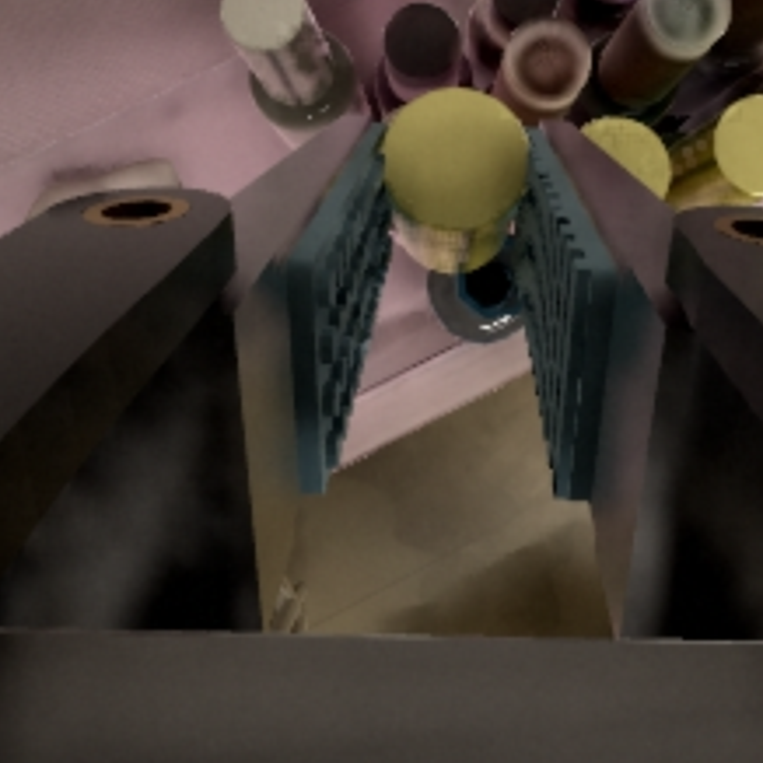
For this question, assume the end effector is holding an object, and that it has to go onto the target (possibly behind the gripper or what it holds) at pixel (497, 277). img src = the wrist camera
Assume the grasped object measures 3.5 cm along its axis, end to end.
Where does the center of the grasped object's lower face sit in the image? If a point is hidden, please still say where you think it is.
(452, 217)

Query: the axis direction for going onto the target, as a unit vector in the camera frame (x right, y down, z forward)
[-0.04, 0.06, 1.00]

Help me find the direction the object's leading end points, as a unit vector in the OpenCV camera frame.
[-0.04, 0.16, 0.99]

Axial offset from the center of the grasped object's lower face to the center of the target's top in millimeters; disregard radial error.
Can't tell exactly from nearly end-on: roughly 0 to 8 mm. A side view would help.

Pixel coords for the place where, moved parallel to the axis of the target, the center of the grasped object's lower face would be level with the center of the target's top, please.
(452, 221)

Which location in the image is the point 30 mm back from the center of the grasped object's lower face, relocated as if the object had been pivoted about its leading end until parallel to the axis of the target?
(457, 189)

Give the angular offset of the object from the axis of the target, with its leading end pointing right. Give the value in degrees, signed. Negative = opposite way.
0.4

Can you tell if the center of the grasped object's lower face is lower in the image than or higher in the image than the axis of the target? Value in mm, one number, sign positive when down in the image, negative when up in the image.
-11

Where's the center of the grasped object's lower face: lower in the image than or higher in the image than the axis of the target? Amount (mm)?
higher, 11 mm

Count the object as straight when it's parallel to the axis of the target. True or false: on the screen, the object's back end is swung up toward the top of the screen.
True

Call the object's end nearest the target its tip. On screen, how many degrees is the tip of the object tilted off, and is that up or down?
5.8°, down
